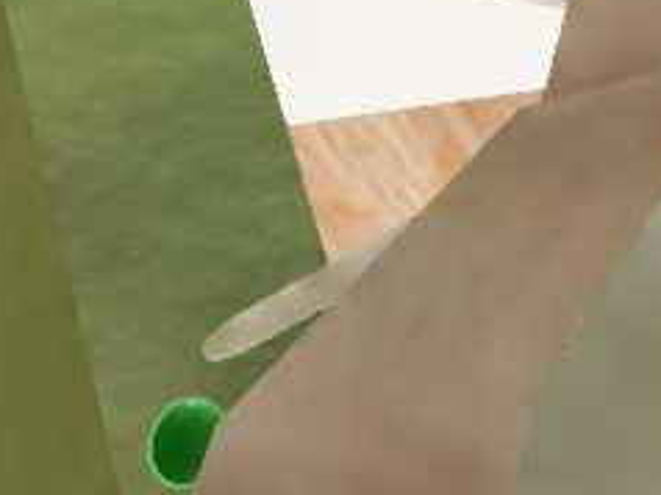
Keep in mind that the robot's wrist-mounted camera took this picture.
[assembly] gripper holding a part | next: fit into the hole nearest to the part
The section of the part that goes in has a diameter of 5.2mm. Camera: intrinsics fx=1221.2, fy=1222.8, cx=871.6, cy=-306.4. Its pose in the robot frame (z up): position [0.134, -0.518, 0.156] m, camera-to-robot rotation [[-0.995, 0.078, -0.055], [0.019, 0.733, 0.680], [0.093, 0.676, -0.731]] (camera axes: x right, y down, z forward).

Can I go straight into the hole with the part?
Not yet. Shift the part 6.3 mm down in the image and 2.0 mm farther from the camera. Then slide it straight in.
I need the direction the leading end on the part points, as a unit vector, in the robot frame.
[0.80, 0.59, 0.02]
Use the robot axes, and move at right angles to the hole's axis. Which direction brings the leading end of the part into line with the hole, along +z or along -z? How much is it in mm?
+z, 3.9 mm
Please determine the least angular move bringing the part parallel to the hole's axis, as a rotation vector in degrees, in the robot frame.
[-1, 1, 1]
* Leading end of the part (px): (204, 353)
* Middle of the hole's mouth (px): (189, 441)
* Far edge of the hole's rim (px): (223, 422)
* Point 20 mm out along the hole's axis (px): (318, 376)
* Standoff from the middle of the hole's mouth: 9.2 mm
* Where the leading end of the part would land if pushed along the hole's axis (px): (148, 383)
